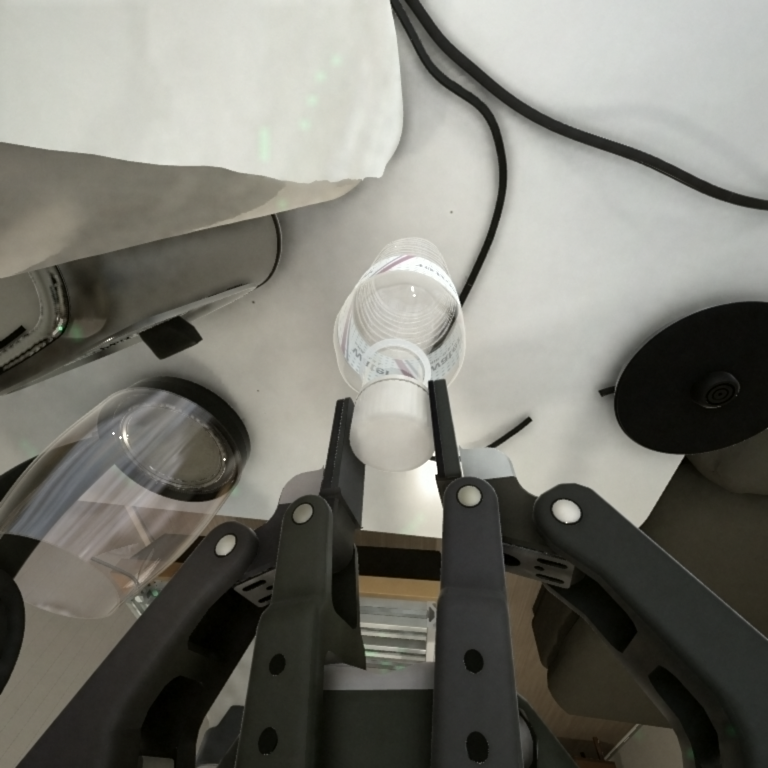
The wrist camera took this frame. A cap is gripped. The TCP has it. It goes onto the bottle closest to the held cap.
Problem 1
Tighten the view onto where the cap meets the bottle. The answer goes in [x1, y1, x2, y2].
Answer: [310, 340, 430, 460]
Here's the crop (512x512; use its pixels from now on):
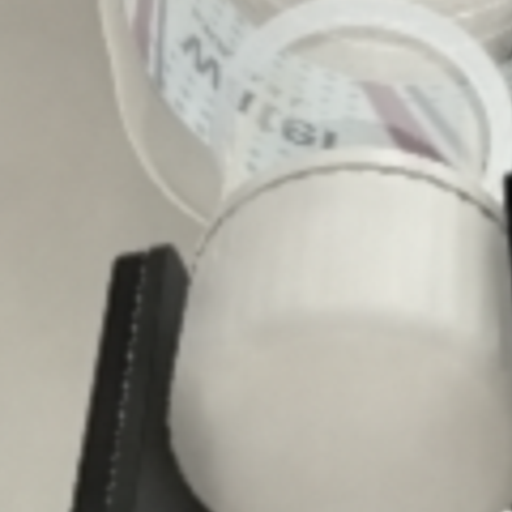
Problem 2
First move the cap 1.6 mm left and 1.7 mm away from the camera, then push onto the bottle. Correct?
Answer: Not yet. That move goes the wrong way. Swing the cap's back end 3° left and 5° toward the camera, pivoting on its leading end. Move the cap 1.6 mm left and 1.7 mm toward the camera. Then slide it straight on.
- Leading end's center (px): [362, 287]
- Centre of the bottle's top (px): [349, 236]
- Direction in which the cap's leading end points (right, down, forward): [0.06, -0.58, 0.81]
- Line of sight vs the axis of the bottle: 32°
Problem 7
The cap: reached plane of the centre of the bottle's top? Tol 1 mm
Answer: No
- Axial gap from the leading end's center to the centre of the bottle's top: 4.6 mm
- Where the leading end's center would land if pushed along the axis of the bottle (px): [366, 256]
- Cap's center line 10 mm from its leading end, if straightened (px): [352, 360]
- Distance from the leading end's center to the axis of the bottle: 2.4 mm
